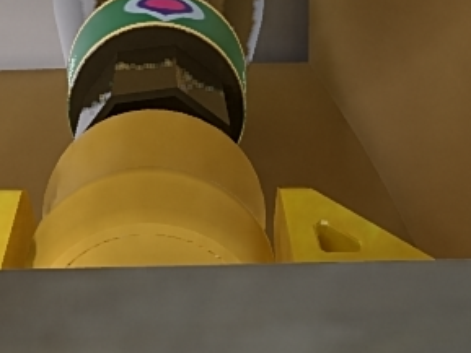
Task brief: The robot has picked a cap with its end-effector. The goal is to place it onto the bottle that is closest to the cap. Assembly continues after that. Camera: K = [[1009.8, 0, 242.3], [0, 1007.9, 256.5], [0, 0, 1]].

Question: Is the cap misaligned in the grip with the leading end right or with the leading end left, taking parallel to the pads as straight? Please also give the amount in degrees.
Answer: 0°
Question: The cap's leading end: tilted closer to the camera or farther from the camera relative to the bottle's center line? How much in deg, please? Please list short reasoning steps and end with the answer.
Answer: If it were straight, the cap would be seen about 22° from end-on
It's seen about 26° from end-on
Its tail end leans 26 - 22 = 4° farther from the camera, so its leading end points closer to the camera
So: closer, 4°
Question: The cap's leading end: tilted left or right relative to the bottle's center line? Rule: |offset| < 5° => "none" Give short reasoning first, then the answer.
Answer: Leading end at [155, 211]
10 mm back along its center line: [153, 241]
If it were straight, that would be at [154, 237]
The difference has a component of 0.9 px left
At about 6.84 px/mm, that's 0.9 / 6.84 = 0.1 mm
Its tail end leans asin(0.1 / 10) = 1° that way, so its leading end points right
So: none
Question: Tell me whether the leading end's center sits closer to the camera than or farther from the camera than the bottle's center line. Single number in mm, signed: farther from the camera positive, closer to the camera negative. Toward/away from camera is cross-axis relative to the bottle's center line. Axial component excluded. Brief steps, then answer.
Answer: Leading end at [155, 211], bottle at [156, 166]
Gap along the axis ≈ 14.9 mm
Pushed straight on, it lands at [156, 178]
Its miss has a component of 11.5 px farther from the camera
Scale that way ≈ 5.58 px/mm
Offset = 11.5 / 5.58 = 2.1 mm
So: 2.1
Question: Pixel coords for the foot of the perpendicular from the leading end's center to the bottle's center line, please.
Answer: [155, 199]
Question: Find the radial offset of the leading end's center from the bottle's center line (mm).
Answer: 2.1 mm
